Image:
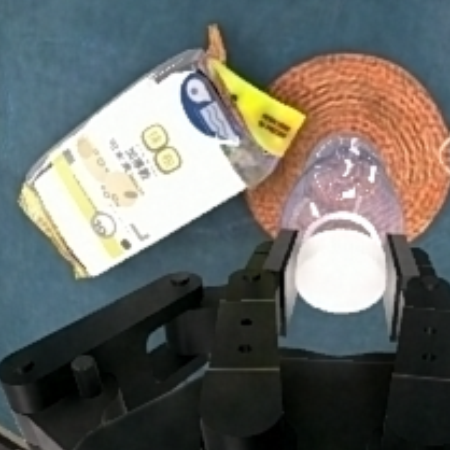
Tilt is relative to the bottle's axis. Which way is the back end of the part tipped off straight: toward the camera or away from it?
The back end is tipped away from the camera.
